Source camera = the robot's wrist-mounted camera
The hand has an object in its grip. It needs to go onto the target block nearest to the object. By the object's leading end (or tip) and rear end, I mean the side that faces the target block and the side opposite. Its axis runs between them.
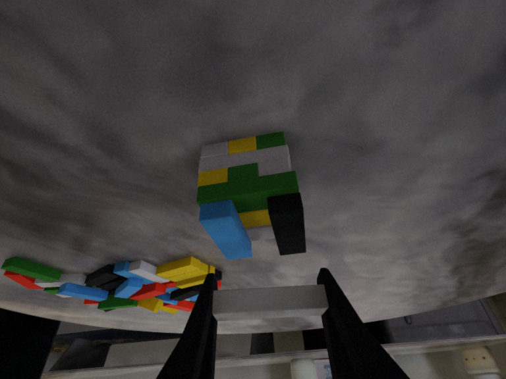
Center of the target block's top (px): (256, 219)
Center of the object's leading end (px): (268, 292)
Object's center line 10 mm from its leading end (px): (270, 314)
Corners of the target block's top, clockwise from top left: (238, 213), (270, 209), (274, 224), (244, 228)
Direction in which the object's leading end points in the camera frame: [-0.05, -0.80, 0.60]
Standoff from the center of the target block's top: 38.2 mm
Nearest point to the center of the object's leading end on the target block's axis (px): (261, 289)
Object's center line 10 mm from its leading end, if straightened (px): (270, 314)

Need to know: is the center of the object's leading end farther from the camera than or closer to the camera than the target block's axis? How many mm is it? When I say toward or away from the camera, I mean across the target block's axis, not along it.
4.4 mm farther

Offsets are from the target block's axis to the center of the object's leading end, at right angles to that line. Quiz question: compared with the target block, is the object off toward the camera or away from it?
Away from it

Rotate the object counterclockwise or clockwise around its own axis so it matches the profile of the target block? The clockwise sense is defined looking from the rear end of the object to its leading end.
Counterclockwise

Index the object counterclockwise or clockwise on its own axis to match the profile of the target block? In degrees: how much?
9 deg counterclockwise

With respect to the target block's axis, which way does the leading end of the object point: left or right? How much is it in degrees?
0 deg

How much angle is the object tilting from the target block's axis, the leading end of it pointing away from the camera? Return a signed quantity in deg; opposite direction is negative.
0
